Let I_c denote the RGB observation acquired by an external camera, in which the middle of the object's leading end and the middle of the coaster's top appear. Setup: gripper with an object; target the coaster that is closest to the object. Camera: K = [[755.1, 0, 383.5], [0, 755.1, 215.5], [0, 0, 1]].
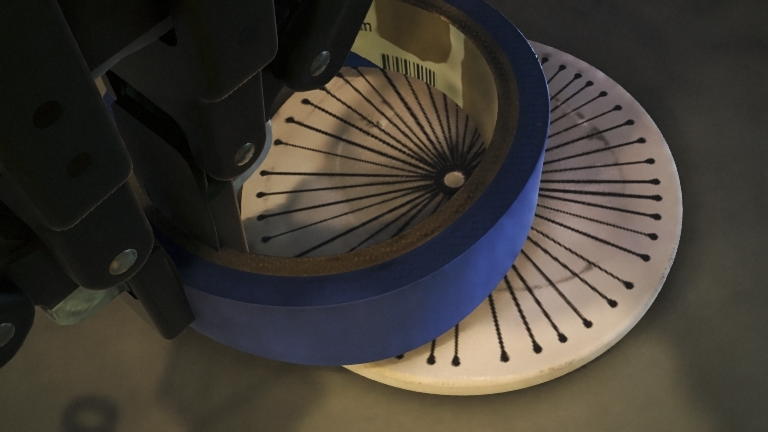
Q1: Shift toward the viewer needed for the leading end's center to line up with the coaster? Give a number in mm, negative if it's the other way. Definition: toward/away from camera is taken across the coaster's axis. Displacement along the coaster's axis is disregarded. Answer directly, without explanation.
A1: -0.7
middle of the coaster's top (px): (455, 177)
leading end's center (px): (332, 178)
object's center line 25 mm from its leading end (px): (316, 103)
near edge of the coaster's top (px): (488, 384)
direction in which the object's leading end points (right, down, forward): [0.07, 0.57, 0.82]
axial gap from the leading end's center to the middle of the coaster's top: 5.6 mm
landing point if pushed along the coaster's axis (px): (335, 192)
